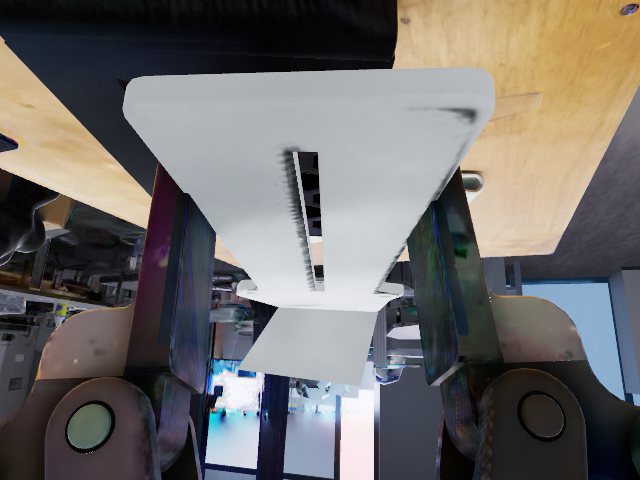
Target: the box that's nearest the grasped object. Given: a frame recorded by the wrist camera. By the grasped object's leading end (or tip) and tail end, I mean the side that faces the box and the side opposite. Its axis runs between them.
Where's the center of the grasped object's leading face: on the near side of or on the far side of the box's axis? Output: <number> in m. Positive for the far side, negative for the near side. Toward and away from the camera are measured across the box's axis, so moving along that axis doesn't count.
-0.0149
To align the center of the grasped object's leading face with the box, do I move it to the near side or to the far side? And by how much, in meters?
Far side, 0.0149 m
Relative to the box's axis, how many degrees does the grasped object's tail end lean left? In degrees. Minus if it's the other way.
0
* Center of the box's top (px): x=245, y=179
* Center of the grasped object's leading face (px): x=327, y=259
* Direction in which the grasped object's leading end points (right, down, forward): [0.03, -0.96, 0.28]
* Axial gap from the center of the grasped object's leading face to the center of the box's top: 0.0296 m
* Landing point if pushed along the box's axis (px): x=330, y=166
